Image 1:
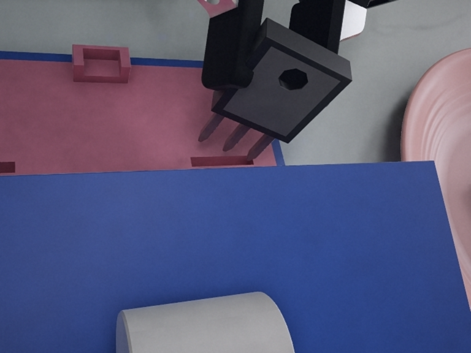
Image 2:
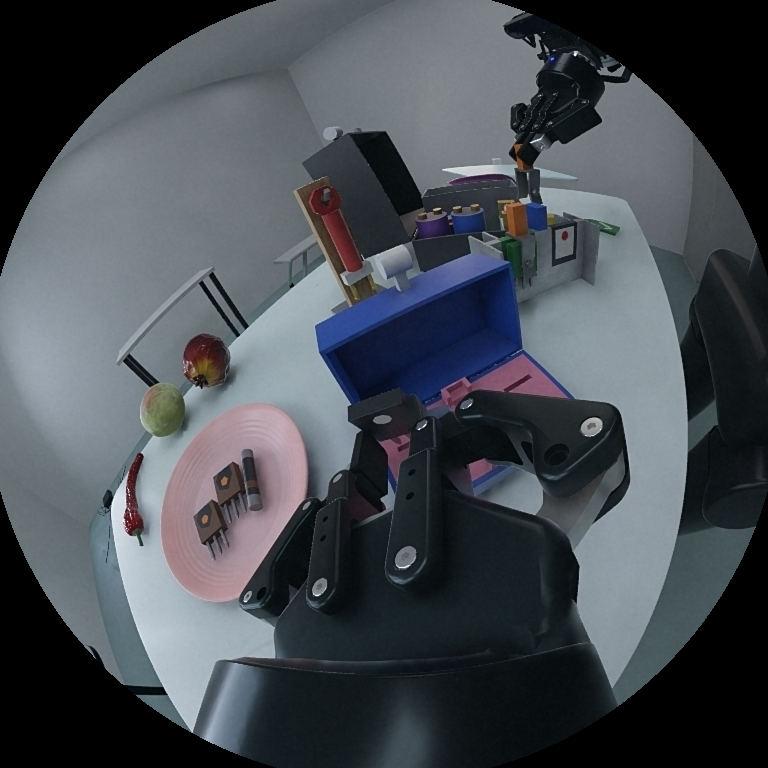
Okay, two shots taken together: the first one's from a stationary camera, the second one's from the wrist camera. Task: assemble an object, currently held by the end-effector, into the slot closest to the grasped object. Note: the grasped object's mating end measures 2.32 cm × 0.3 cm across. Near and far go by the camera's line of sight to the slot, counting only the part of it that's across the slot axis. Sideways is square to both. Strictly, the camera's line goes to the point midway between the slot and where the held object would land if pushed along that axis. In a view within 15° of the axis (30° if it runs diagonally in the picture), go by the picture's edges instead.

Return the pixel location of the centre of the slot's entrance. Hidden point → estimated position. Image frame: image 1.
[222, 161]

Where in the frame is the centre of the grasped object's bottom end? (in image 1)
[224, 150]

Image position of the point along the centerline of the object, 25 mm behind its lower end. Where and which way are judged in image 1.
[258, 109]

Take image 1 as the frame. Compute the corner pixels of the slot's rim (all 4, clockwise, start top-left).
[190, 156], [252, 155], [254, 164], [191, 166]

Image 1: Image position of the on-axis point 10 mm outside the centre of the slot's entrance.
[230, 148]

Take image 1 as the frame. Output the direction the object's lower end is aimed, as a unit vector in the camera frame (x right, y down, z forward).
[-0.48, 0.50, 0.72]

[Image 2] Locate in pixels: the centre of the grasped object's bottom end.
[414, 438]

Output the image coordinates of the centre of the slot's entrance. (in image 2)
[414, 441]

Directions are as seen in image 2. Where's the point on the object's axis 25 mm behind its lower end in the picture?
[398, 425]

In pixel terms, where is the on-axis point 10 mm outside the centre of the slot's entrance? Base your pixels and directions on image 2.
[411, 434]

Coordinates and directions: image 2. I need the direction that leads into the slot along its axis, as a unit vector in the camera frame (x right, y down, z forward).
[0.31, 0.63, 0.71]

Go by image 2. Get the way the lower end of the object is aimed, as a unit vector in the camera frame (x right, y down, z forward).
[0.47, 0.47, 0.75]

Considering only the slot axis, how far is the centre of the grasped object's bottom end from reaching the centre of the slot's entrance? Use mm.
5.4 mm

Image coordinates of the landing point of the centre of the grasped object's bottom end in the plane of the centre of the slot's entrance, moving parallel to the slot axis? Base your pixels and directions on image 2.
[416, 442]

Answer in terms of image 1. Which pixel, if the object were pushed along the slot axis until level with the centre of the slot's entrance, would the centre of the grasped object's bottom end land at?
[219, 157]

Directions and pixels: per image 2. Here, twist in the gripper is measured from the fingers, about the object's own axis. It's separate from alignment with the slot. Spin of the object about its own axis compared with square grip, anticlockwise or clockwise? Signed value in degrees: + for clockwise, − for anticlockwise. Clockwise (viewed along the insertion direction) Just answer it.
16.4

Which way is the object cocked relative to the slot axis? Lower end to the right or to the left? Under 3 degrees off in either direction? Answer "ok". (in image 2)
Right

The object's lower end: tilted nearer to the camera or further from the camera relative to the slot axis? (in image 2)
Further

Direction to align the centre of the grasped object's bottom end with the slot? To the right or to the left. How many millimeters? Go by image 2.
0.9 mm left

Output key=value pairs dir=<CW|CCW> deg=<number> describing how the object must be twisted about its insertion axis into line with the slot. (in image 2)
dir=CCW deg=18.3

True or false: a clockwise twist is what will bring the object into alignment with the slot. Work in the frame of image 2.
False

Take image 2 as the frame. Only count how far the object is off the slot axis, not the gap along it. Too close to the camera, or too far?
Too close.

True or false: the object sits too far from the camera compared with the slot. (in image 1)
True

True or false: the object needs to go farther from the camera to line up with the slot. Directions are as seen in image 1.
False
